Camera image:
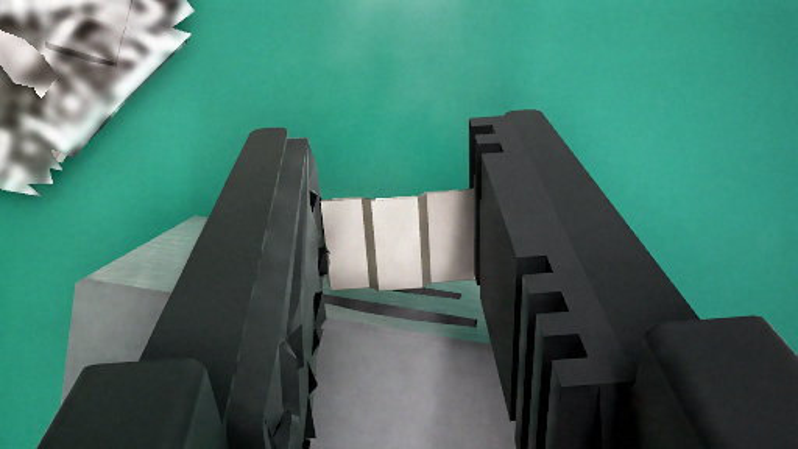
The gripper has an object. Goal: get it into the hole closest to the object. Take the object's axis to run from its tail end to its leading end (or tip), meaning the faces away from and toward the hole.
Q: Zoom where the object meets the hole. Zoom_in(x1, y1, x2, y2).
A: zoom_in(280, 80, 600, 400)
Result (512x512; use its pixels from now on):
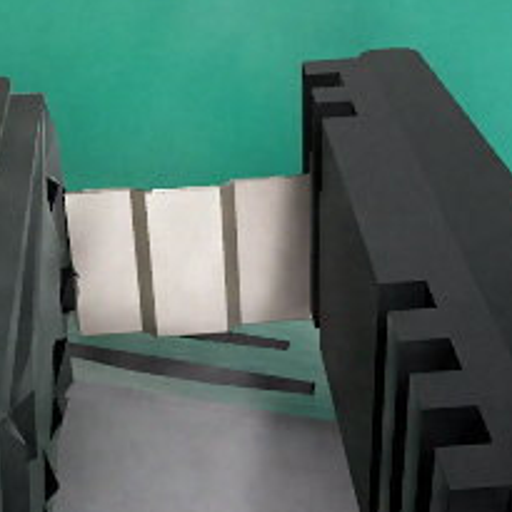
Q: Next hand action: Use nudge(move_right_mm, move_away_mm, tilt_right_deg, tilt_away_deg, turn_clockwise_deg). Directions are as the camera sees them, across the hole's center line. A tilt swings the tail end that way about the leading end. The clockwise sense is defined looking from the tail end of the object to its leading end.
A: nudge(-0.6, 0.3, 13, 17, 0)
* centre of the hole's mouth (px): (184, 370)
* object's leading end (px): (202, 323)
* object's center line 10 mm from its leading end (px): (193, 183)
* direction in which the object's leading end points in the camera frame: [0.06, 0.91, 0.40]
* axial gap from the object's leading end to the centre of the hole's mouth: 3.5 mm
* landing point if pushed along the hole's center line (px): (193, 372)
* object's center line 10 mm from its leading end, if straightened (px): (231, 176)
